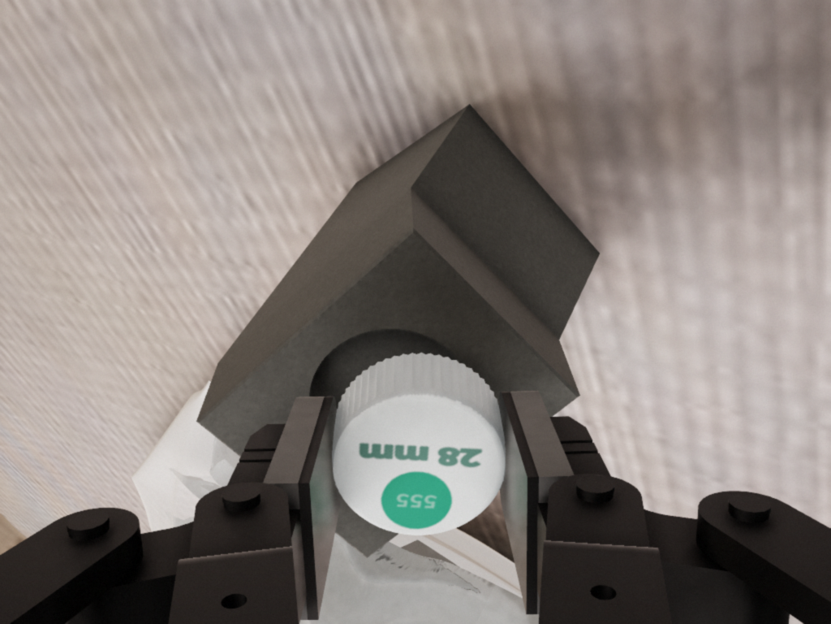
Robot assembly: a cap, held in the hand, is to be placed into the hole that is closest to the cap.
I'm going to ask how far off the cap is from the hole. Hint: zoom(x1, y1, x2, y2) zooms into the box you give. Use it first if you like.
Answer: zoom(230, 190, 610, 570)
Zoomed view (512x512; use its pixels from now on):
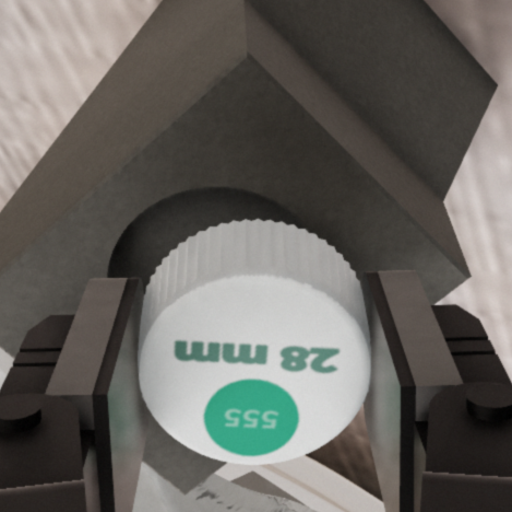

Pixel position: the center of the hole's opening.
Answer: (216, 285)

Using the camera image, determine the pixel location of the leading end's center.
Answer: (253, 317)

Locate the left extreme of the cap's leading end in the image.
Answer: (141, 319)

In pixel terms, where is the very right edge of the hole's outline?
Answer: (325, 282)

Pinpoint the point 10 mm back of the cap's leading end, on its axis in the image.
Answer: (255, 359)

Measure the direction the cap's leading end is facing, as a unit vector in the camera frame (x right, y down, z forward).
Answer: [-0.01, -0.43, 0.90]

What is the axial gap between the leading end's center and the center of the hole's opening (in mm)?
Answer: 13

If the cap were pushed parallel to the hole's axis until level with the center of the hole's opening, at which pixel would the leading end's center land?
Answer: (251, 267)

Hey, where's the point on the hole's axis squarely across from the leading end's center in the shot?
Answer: (216, 335)

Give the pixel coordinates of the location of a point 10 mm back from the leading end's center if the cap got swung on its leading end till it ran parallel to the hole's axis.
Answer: (255, 359)

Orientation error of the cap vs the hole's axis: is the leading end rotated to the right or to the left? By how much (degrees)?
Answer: 1 deg right

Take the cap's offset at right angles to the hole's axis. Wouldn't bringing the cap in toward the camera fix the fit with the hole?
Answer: No

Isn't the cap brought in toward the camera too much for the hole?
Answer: Yes

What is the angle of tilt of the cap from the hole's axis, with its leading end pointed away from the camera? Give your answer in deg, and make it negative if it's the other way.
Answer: 0

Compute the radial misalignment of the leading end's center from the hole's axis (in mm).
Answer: 6
